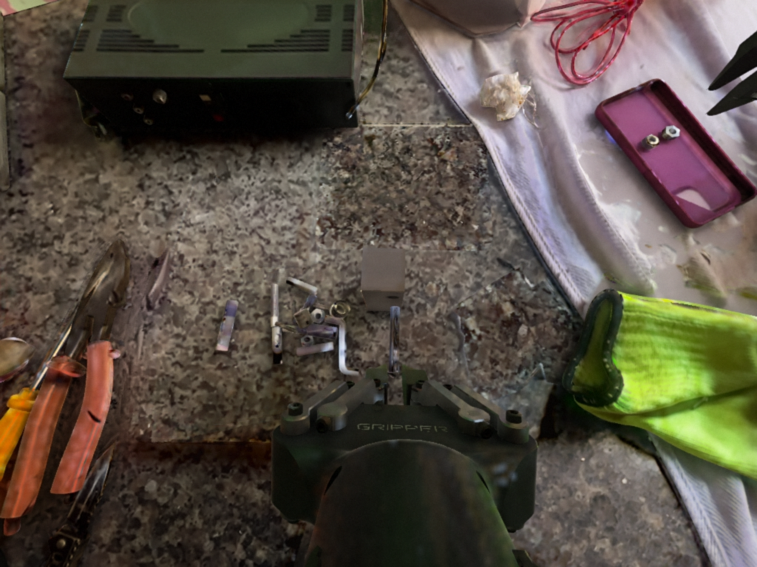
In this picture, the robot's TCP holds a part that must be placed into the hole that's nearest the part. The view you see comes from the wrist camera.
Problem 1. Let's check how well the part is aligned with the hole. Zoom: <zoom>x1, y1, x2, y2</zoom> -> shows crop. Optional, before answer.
<zoom>350, 270, 450, 370</zoom>
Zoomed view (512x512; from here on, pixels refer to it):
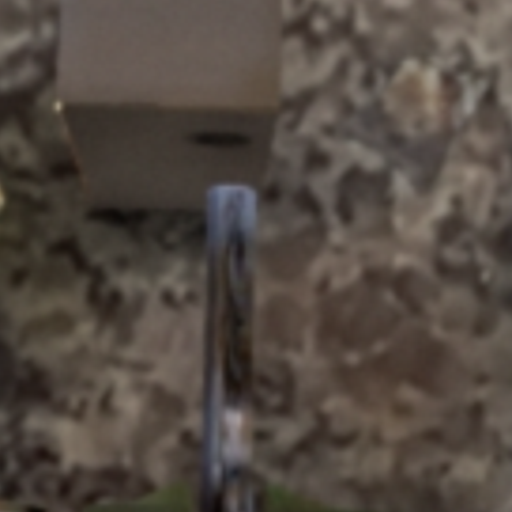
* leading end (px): [232, 189]
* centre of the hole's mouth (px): [218, 139]
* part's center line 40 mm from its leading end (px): [226, 474]
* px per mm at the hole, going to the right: 6.9
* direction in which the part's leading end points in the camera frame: [0.03, -0.97, 0.26]
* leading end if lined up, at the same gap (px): [217, 185]
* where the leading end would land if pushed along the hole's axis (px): [233, 143]

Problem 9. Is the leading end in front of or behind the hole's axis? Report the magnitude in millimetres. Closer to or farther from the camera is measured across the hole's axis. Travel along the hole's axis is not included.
Hard to tell from this view: probably between 4.0 mm in front and 7.0 mm behind. A closer look or another angle would help.

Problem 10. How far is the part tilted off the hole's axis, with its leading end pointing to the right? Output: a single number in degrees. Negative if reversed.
0

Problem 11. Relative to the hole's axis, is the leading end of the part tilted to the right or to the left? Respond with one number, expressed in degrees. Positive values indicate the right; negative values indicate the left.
0
